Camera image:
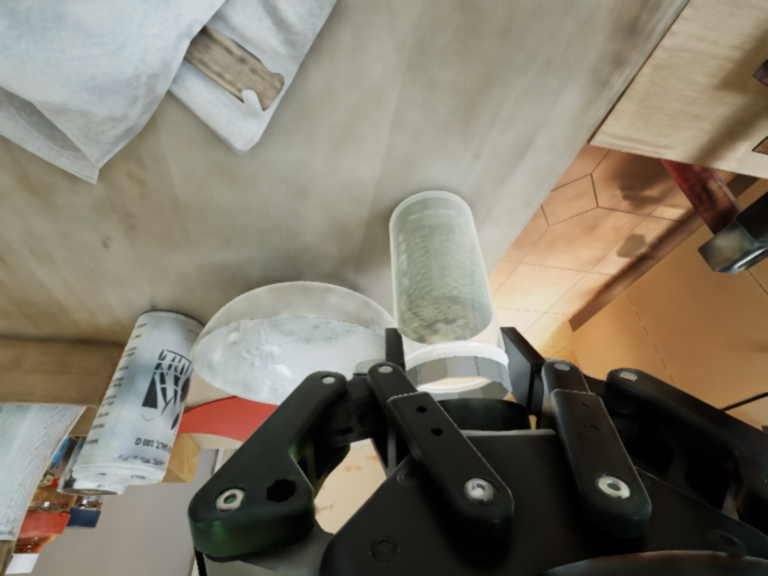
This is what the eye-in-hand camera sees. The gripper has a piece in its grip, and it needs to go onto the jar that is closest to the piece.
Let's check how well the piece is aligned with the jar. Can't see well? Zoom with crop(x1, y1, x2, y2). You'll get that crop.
crop(350, 290, 580, 520)
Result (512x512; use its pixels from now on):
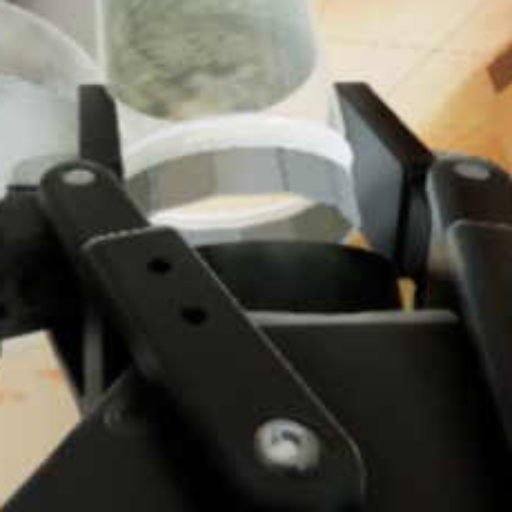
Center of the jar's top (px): (234, 240)
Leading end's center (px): (245, 281)
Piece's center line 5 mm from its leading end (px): (249, 311)
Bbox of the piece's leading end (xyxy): [103, 239, 394, 313]
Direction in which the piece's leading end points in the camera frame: [-0.01, -0.84, 0.55]
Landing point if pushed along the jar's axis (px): (239, 238)
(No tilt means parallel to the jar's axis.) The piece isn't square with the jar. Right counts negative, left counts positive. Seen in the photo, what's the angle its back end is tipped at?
1.8°
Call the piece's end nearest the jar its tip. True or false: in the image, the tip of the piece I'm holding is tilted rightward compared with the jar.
True
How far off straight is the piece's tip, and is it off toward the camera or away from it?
3.0°, toward the camera
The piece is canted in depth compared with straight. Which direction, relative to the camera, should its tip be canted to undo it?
Away from the camera
